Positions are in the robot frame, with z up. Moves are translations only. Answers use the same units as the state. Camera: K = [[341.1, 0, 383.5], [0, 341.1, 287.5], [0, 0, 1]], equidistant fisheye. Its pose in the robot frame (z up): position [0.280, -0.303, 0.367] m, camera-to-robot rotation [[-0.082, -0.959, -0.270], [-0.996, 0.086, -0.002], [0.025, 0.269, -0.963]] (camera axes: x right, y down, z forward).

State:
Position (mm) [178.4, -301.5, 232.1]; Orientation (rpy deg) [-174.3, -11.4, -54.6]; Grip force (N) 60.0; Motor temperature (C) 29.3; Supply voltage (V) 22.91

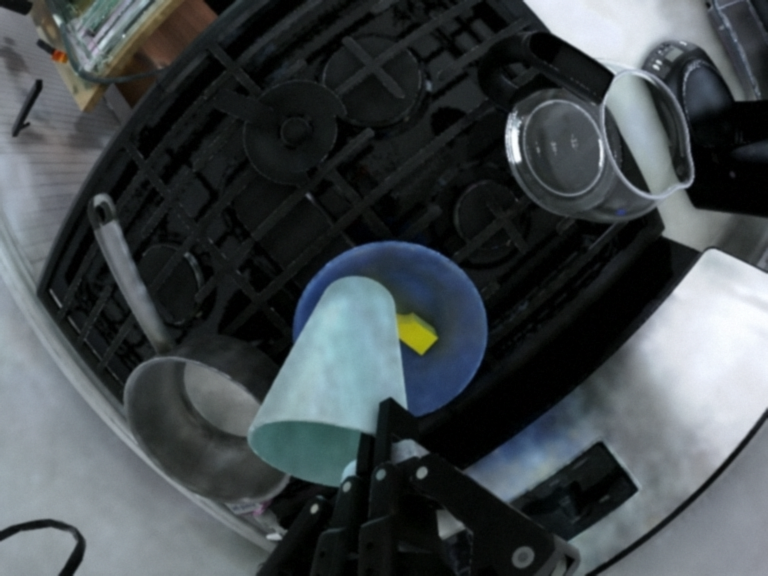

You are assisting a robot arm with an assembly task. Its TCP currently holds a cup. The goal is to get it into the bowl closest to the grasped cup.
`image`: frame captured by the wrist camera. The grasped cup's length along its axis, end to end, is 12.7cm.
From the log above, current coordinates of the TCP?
[178.4, -301.5, 232.1]
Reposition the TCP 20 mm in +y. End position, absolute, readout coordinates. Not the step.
[178.4, -281.5, 232.1]
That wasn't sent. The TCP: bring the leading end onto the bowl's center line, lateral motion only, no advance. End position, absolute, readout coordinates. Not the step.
[137.6, -323.8, 232.1]
